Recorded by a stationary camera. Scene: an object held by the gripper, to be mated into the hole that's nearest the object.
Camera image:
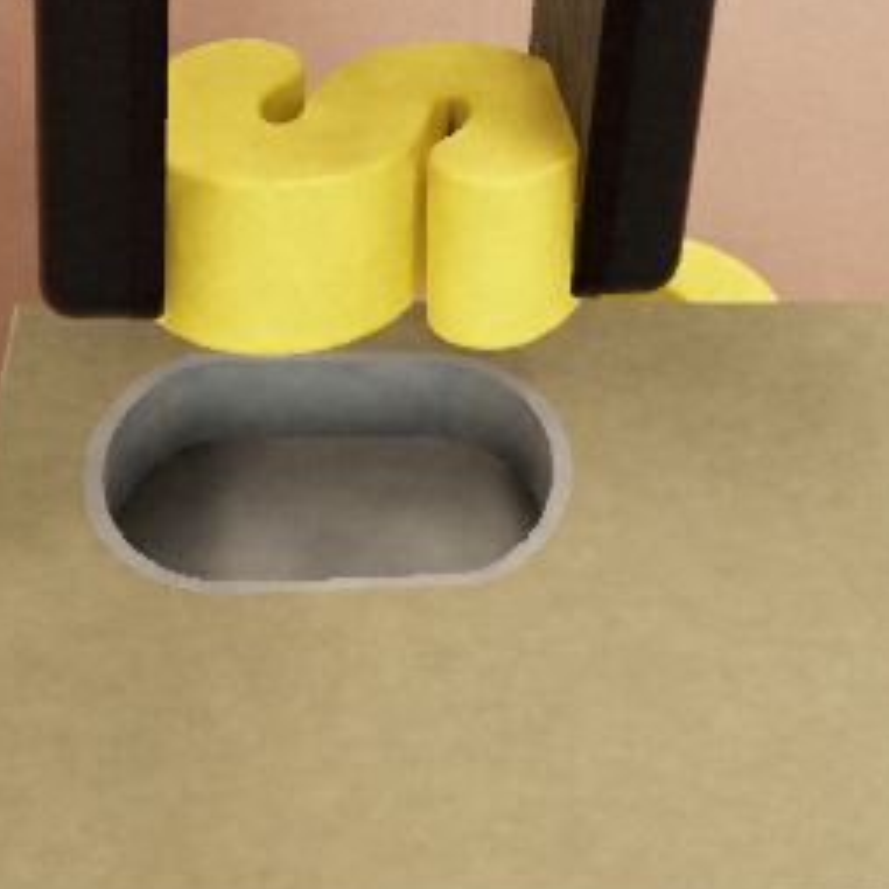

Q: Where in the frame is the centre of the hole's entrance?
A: x=332, y=463

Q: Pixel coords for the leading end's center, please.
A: x=365, y=272

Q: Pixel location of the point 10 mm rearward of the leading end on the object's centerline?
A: x=365, y=118

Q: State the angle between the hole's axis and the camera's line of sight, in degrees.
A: 49°

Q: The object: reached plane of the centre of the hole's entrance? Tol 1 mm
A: No

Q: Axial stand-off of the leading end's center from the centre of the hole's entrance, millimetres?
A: 16.2 mm

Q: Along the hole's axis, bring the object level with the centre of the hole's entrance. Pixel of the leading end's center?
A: x=361, y=484

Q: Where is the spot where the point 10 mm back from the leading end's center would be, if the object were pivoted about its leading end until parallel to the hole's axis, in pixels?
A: x=367, y=130

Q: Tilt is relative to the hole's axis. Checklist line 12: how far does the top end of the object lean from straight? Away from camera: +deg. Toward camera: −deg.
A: 8°

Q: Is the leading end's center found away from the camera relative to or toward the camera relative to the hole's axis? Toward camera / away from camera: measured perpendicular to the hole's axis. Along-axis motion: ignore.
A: Toward

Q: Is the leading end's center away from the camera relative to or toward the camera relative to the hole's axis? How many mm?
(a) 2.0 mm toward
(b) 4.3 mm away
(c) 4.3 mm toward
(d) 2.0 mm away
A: a
